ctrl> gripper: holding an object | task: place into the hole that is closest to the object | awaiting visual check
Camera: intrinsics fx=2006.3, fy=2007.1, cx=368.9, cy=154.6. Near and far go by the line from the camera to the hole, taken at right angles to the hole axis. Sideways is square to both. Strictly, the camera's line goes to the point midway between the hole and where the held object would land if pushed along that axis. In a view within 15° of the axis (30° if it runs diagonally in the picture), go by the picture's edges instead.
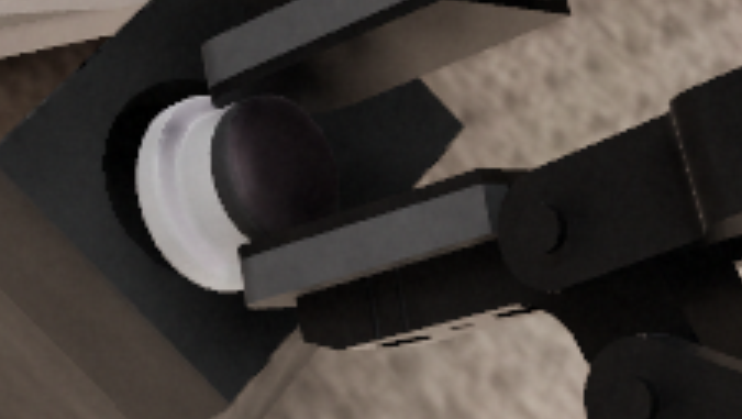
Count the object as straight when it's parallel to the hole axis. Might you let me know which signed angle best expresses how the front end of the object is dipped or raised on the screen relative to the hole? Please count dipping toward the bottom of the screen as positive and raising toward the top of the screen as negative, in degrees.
-11°
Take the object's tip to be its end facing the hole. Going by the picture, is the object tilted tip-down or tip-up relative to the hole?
tip-up
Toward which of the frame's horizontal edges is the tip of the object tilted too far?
Toward the top edge
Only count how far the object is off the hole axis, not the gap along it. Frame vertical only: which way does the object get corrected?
Toward the top
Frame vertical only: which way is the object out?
Toward the bottom
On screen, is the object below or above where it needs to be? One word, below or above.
below
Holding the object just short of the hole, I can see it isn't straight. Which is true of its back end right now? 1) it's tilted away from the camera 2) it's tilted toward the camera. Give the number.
1
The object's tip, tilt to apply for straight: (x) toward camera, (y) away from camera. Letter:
y
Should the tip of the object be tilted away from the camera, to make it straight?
Yes
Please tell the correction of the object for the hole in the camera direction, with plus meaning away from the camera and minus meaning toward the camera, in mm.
+3.9 mm
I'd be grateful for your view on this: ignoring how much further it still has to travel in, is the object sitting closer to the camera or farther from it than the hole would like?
closer
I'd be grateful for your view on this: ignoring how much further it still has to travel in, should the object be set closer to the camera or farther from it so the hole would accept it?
farther
